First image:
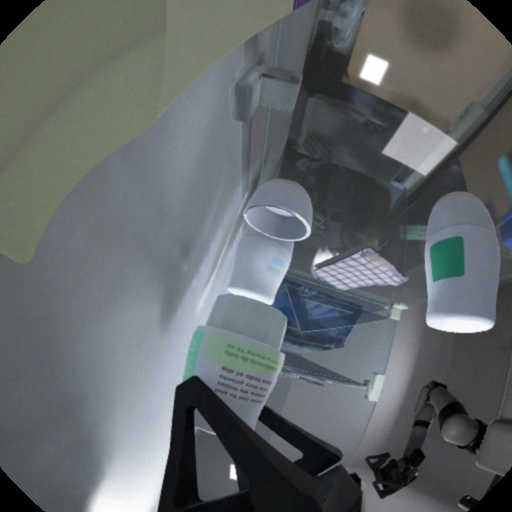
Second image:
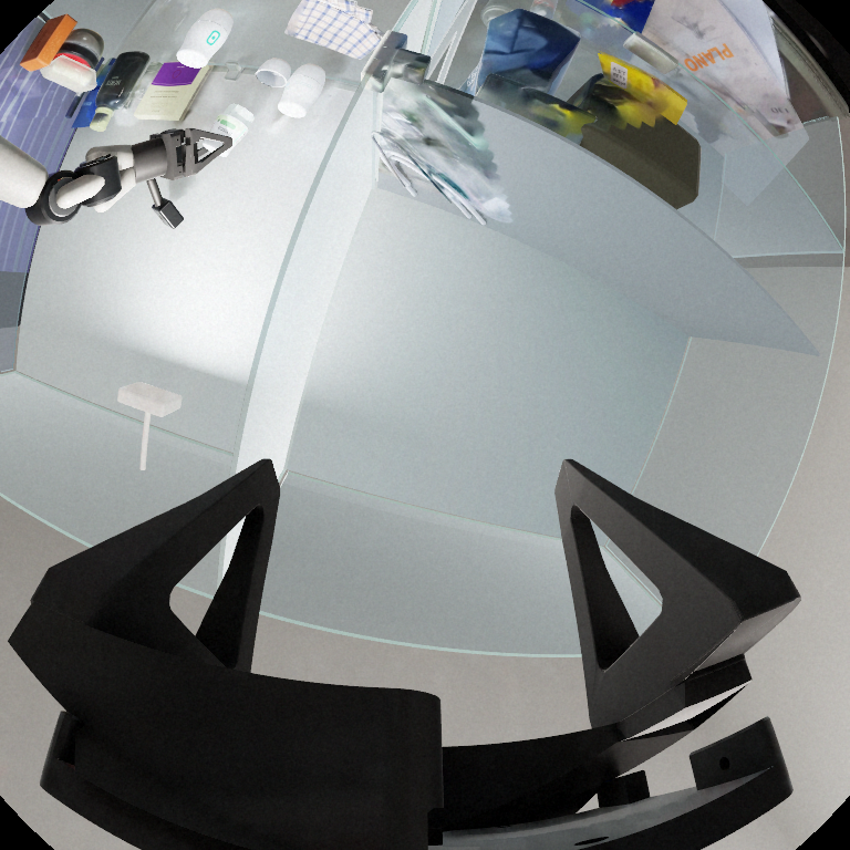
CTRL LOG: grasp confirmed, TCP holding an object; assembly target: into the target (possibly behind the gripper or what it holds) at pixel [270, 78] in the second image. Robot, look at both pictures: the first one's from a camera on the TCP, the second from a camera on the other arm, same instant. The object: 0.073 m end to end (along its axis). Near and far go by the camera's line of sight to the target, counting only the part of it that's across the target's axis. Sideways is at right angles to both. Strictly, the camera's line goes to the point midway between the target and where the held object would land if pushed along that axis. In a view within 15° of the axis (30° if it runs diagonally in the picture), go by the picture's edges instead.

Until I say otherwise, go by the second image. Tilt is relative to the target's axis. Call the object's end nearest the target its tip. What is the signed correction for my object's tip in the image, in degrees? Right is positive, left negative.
-10°
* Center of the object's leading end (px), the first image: (251, 310)
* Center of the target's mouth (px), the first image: (276, 224)
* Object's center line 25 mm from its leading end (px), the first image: (238, 349)
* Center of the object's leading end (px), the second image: (242, 111)
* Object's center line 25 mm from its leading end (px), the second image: (232, 124)
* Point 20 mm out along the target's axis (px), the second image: (265, 88)
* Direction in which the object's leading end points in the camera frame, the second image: [0.51, -0.84, -0.16]
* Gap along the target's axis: 68 mm
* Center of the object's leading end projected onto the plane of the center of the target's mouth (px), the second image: (261, 76)
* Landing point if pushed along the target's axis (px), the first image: (282, 216)
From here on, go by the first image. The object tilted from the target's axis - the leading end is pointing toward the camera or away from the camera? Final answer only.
Away
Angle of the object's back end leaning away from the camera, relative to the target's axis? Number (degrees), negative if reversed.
-12
